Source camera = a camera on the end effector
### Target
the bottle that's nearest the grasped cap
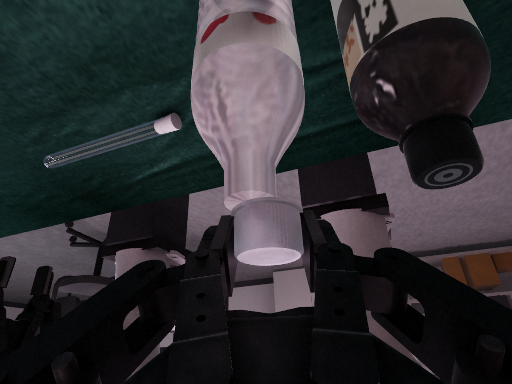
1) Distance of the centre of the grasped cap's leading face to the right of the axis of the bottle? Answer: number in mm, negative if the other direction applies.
8

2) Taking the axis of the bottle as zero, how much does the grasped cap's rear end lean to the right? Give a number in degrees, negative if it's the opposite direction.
0

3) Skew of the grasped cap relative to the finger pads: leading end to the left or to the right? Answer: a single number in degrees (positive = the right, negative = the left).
0
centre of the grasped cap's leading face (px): [266, 212]
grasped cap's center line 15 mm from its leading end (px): [268, 242]
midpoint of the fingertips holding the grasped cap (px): [268, 236]
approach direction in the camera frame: [-0.03, -0.88, 0.47]
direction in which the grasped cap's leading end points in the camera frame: [-0.03, -0.88, 0.46]
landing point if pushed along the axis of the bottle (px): [266, 202]
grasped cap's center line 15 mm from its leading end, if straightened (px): [268, 242]
